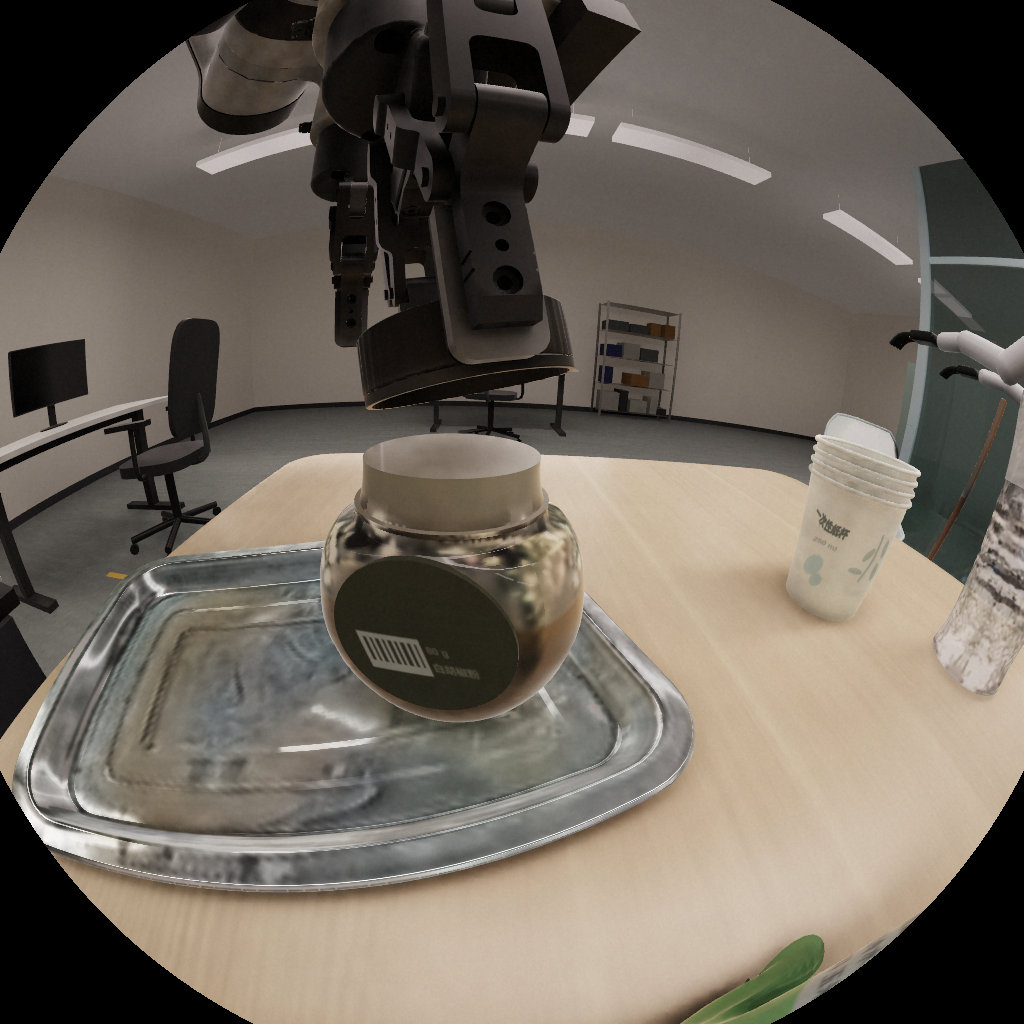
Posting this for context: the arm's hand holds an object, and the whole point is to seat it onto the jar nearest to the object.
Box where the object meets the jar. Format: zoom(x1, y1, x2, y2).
zoom(290, 260, 650, 620)
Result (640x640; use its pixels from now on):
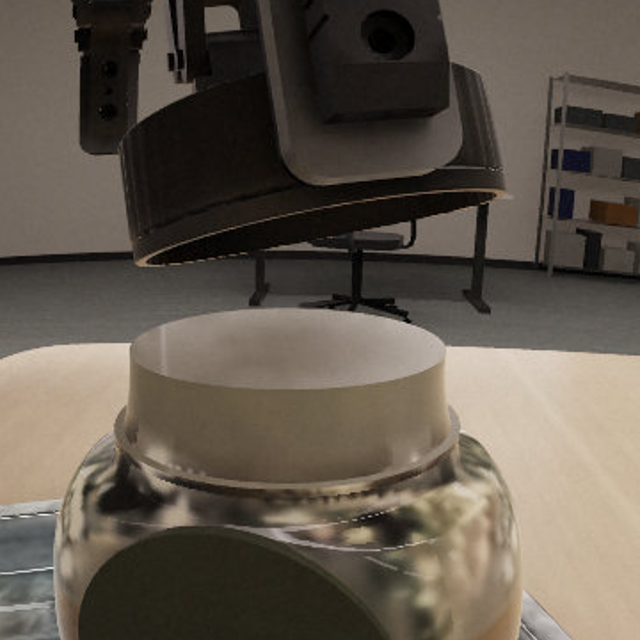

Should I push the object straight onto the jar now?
No. Tilt the object's upper end 12° to the right and 10° nearer to the camera, pivoting on its lower end. Move the object 5 mm to the left. Then push it straight on.
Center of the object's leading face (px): (321, 227)
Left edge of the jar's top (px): (131, 341)
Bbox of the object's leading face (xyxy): [136, 188, 506, 267]
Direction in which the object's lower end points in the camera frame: [0.18, 0.95, 0.25]
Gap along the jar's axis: 20 mm
